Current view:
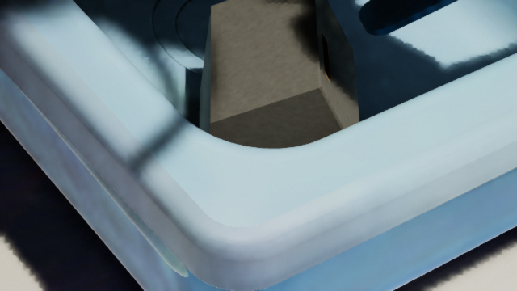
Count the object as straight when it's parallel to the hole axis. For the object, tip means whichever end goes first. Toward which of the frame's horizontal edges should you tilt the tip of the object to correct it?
Toward the top edge
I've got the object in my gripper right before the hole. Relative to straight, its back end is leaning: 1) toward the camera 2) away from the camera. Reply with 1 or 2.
2
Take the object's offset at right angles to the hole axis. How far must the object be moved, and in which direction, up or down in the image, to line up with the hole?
5 mm down
